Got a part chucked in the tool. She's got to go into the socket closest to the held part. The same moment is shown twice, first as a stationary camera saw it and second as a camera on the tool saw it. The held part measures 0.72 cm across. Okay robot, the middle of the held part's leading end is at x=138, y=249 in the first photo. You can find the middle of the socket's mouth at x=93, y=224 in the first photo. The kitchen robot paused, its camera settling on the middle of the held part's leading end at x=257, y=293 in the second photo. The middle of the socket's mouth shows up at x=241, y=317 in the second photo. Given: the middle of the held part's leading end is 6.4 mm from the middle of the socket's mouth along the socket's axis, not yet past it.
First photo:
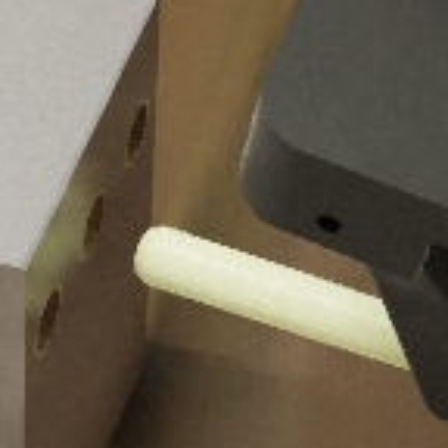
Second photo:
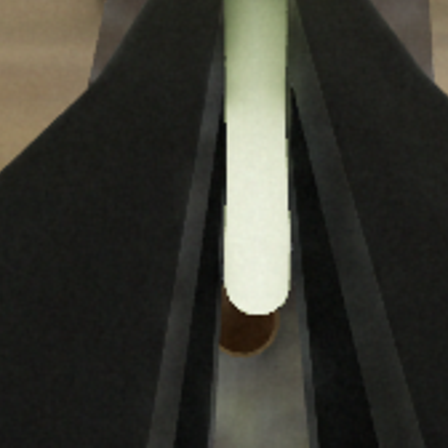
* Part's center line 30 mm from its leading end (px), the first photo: x=377, y=329
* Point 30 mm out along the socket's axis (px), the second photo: x=238, y=178
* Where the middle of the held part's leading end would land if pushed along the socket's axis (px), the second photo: x=257, y=319
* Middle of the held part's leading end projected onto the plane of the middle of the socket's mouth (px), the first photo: x=88, y=235
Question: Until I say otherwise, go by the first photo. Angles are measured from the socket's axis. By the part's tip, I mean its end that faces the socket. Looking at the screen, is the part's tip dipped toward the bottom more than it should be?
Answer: No
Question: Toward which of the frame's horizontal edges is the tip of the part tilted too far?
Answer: Toward the top edge
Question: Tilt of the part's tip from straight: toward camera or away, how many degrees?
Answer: Toward, 3°
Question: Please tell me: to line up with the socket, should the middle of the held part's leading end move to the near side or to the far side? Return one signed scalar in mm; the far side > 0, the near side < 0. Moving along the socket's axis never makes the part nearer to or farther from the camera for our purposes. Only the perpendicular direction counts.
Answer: 1.2
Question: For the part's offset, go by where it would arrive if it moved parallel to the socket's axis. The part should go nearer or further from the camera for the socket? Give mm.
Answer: Further, 1.2 mm.
